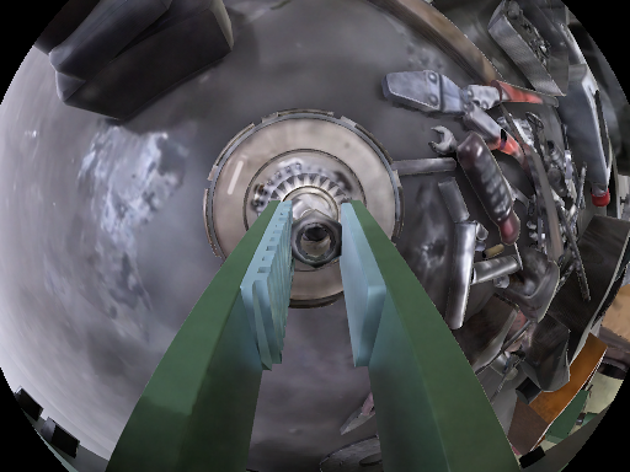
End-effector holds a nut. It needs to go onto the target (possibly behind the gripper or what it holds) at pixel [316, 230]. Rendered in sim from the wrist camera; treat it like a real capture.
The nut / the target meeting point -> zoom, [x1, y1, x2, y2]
[260, 150, 390, 280]
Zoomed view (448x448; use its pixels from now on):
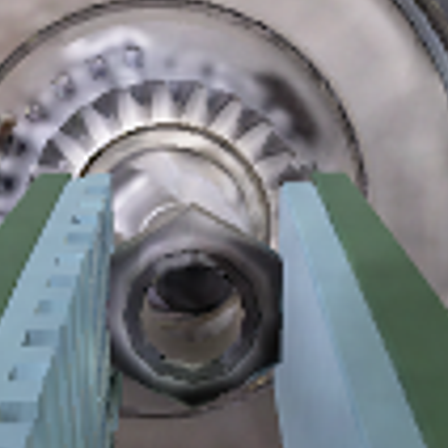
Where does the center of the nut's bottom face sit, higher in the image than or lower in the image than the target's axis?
lower
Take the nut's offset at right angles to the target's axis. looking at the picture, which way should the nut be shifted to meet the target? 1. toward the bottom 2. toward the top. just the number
2
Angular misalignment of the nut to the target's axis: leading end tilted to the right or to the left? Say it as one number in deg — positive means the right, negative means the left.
7
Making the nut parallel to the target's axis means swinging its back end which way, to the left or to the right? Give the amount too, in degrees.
7 deg right
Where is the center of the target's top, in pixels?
(196, 275)
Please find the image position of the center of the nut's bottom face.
(192, 297)
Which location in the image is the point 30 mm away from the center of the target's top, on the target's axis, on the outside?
(247, 357)
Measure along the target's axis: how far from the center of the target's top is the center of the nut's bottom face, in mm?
Can't tell exactly from nearly end-on: probably 0 to 10 mm. A side view would help.
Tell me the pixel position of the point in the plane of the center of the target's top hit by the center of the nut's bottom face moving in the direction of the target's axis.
(191, 294)
